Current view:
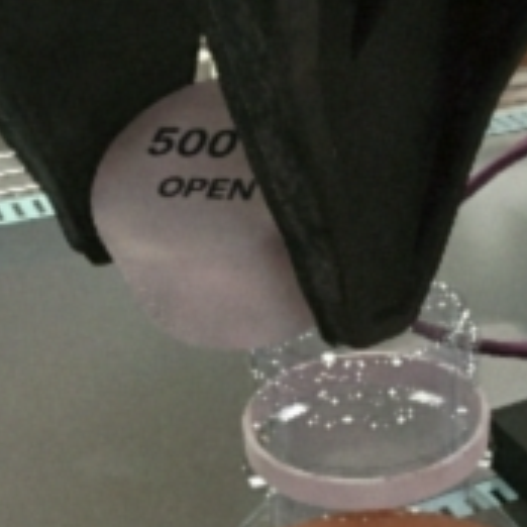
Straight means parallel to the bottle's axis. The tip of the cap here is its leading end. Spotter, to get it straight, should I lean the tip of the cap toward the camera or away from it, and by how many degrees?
Toward the camera, 22.9°
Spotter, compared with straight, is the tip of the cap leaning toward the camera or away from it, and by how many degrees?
Away from the camera, 22.9°
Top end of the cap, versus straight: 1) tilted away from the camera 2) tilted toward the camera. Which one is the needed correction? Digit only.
1
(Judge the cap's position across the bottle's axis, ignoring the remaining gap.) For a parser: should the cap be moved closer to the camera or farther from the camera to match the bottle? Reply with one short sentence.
It should be moved closer to the camera.
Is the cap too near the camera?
No
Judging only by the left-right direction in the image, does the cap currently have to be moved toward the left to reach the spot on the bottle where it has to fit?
No
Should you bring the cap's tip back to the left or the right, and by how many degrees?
The left, 14.4°
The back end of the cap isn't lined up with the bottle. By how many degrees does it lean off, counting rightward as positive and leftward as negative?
-14.4°
